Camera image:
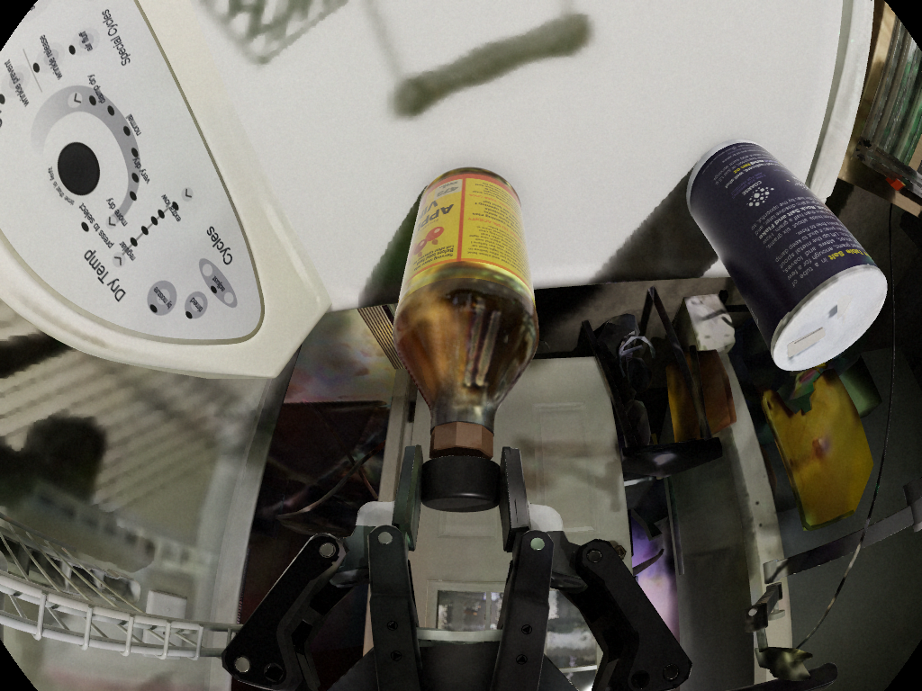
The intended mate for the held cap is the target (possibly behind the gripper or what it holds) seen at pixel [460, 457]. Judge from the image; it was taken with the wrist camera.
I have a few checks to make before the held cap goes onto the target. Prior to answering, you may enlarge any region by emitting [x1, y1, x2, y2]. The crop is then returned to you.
[410, 400, 550, 540]
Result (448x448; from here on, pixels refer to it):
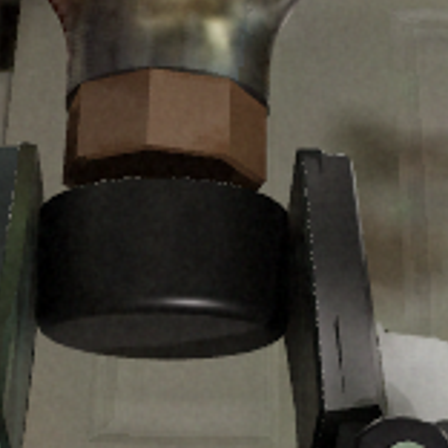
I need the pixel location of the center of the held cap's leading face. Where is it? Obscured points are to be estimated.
[163, 217]
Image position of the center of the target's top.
[162, 183]
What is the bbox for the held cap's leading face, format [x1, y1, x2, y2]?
[39, 175, 288, 252]
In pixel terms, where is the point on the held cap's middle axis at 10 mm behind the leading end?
[162, 295]
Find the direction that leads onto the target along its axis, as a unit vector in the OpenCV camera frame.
[0.04, -0.79, 0.61]
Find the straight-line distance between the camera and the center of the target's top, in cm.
15.1 cm
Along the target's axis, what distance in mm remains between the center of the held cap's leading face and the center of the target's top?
3.7 mm
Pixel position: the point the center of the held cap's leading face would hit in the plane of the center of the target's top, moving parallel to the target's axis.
[164, 190]
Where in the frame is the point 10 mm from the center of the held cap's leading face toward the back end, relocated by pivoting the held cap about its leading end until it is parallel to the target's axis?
[160, 294]
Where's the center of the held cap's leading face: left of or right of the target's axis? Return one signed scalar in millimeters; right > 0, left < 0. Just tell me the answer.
0.3
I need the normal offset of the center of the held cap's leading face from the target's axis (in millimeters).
2.6 mm
